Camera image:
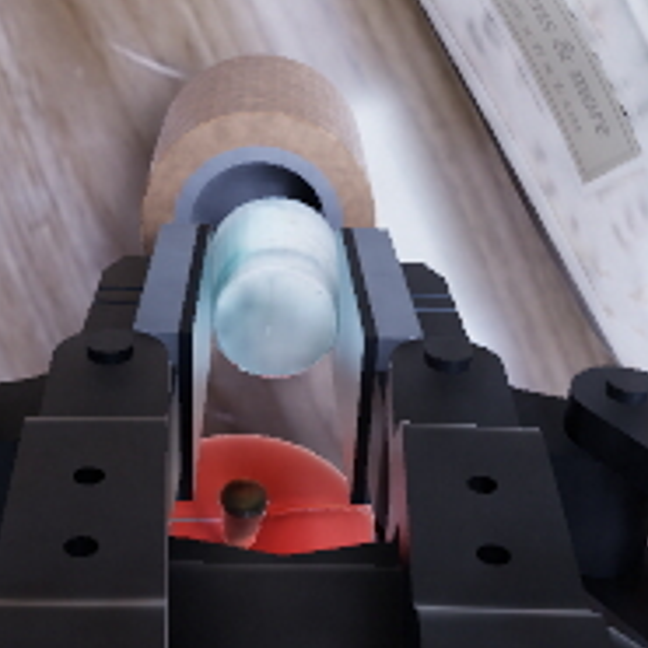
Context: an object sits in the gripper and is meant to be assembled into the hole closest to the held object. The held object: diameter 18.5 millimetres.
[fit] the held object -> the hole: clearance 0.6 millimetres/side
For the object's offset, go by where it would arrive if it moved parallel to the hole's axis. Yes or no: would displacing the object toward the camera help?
Yes

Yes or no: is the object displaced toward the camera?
No

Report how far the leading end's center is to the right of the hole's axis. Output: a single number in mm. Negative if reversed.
2
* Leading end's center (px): (274, 258)
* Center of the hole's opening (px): (258, 225)
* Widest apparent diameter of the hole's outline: 136 px
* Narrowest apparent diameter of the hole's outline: 124 px
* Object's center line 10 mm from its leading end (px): (274, 289)
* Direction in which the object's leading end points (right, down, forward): [0.01, -0.46, 0.89]
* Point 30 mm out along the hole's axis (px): (254, 324)
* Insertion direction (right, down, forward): [0.02, -0.46, 0.89]
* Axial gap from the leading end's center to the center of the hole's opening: 4 mm
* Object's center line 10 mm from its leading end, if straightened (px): (274, 289)
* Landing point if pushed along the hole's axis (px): (274, 245)
